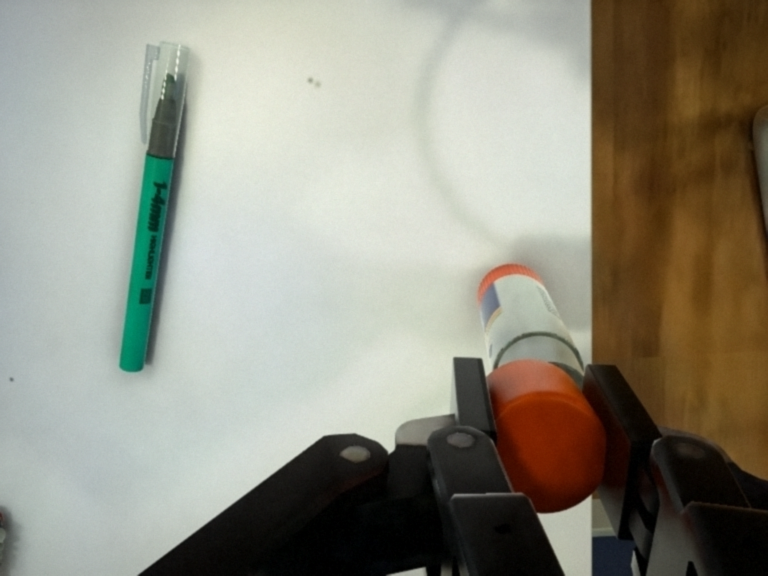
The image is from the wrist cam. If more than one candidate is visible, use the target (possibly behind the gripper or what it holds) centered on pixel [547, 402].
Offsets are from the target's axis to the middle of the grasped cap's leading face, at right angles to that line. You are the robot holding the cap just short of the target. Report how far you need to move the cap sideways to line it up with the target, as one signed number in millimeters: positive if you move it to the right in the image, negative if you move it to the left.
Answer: +5.8 mm
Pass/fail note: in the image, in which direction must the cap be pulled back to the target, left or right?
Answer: Right
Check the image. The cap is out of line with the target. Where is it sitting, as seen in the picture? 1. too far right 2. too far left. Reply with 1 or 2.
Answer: 2
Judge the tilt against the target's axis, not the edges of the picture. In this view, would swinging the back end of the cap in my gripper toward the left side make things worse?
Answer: No
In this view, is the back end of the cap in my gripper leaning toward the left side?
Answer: No
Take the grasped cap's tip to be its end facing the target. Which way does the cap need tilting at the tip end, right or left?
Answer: Right
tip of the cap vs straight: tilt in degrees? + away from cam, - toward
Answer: +6°
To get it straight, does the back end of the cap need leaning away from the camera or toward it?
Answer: Away from the camera
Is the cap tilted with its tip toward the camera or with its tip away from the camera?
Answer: It's tilted 6° with its tip away from the camera.
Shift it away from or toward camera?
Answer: Away
